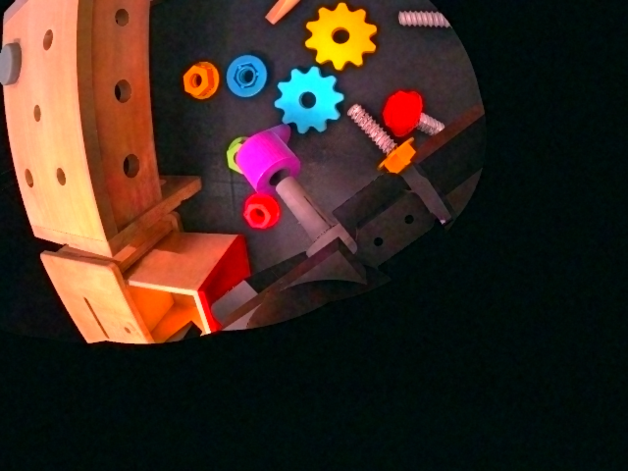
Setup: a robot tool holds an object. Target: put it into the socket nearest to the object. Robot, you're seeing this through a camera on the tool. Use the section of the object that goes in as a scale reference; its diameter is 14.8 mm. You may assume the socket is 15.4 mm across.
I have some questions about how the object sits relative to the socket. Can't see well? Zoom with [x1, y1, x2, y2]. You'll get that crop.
[250, 150, 350, 250]
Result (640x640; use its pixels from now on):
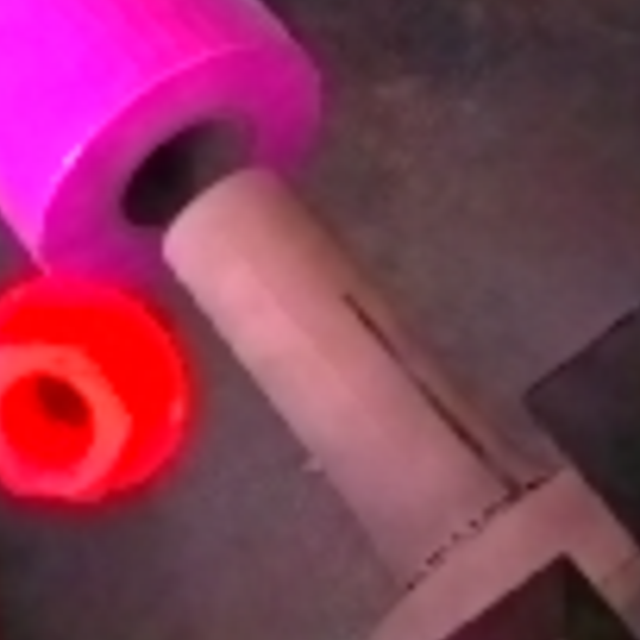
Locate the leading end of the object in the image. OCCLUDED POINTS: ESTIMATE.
[218, 213]
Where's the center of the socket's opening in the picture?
[184, 173]
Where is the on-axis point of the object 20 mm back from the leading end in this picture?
[335, 359]
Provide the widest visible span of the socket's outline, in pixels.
148 px
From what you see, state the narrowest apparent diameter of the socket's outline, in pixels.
73 px
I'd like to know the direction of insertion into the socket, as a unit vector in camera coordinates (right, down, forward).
[-0.59, -0.76, 0.29]
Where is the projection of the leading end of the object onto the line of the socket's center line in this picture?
[222, 221]
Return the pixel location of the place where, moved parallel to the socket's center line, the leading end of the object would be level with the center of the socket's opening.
[179, 165]
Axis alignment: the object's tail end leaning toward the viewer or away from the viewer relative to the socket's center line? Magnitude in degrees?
Away, 5°
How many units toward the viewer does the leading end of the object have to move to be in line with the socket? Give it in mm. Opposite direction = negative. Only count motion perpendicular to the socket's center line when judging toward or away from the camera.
-1.9
